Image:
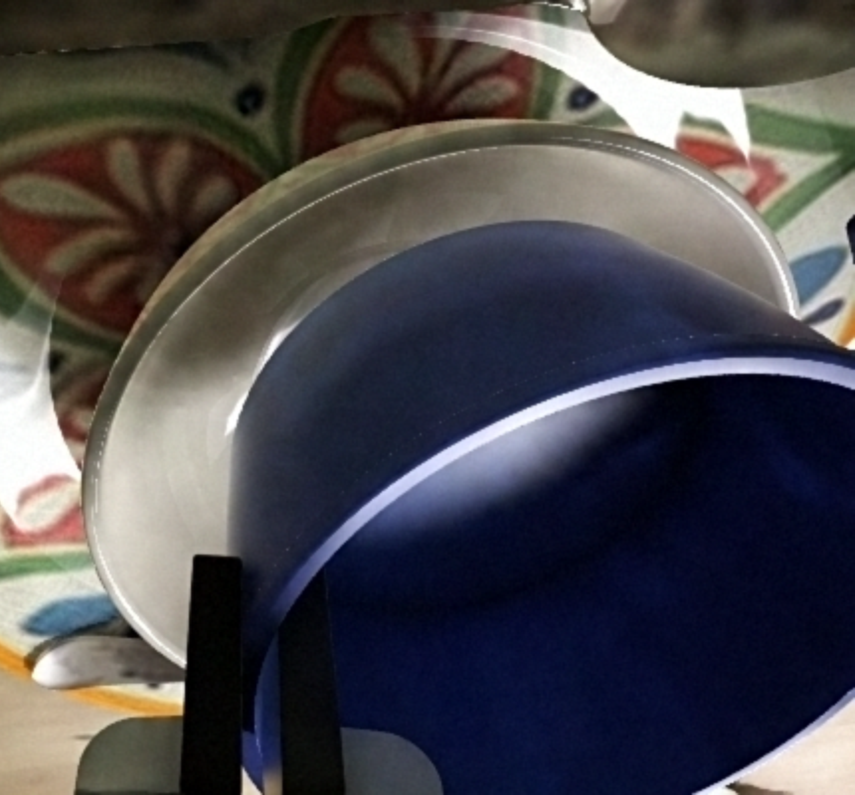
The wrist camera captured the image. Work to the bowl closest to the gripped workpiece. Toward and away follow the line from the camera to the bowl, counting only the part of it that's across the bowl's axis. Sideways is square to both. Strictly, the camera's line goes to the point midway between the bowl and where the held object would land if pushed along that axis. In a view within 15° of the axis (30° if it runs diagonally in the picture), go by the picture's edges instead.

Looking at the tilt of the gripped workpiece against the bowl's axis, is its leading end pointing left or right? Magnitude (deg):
1° right
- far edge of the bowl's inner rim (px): (547, 653)
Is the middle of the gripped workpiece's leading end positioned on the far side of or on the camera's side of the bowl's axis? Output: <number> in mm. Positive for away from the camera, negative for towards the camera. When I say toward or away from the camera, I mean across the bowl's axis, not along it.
-8.7
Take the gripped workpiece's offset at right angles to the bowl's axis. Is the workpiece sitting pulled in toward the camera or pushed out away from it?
Pulled in toward the camera, 8.7 mm.
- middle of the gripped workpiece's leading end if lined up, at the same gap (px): (448, 491)
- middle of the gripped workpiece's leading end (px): (470, 443)
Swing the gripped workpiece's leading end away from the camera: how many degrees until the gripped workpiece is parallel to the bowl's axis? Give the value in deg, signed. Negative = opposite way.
0
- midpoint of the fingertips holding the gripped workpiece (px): (253, 602)
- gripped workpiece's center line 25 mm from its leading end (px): (524, 536)
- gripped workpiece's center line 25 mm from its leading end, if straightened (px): (526, 535)
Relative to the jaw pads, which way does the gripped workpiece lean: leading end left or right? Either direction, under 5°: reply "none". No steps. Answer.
left
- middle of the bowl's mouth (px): (443, 482)
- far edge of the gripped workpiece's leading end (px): (543, 575)
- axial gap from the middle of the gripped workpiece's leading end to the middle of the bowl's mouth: 2.7 mm
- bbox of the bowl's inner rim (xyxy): [101, 147, 779, 701]
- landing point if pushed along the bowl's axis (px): (465, 434)
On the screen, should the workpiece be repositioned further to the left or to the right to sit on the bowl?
It should be repositioned further to the left.
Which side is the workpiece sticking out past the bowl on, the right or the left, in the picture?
right
